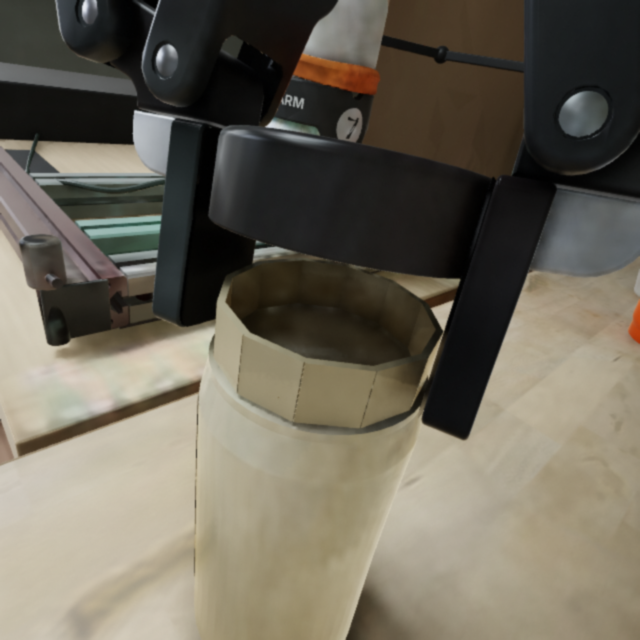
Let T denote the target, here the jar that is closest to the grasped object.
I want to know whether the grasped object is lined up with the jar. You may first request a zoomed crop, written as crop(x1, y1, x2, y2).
crop(100, 100, 490, 490)
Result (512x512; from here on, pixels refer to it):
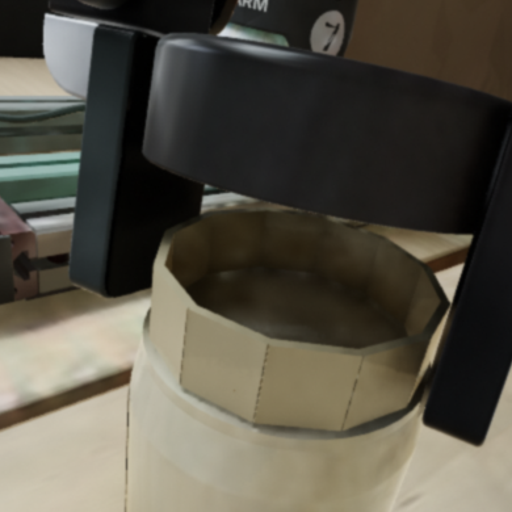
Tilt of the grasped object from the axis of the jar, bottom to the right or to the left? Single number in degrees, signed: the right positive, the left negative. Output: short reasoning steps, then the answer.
Bottom at (320, 189)
10 mm back along its center line: (336, 116)
If it were straight, that would be at (335, 117)
The difference has a component of 1.3 px to the right
At about 7.52 px/mm, that's 1.3 / 7.52 = 0.2 mm
Its top leans asin(0.2 / 10) = 1° that way, so its bottom points to the left
=> -1
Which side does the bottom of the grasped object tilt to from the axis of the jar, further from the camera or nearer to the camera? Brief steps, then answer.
If it were straight, the grasped object would be seen about 71° from end-on
It's seen about 84° from end-on
Its top leans 84 - 71 = 13° further from the camera, so its bottom points nearer to the camera
=> nearer
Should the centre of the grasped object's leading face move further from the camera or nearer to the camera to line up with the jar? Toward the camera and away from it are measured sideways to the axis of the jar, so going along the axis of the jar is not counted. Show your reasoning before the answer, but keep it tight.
Bottom at (320, 189), jar at (303, 266)
Gap along the axis ≈ 11.2 mm
Pushed straight on, it lands at (305, 260)
Its miss has a component of 6.3 px further from the camera
Scale that way ≈ 3.0 px/mm
Offset = 6.3 / 3.0 = 2.1 mm
=> nearer
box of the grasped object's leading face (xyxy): [142, 150, 496, 239]
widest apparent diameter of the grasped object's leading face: 363 px
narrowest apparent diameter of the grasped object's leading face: 40 px
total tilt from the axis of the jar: 13 degrees
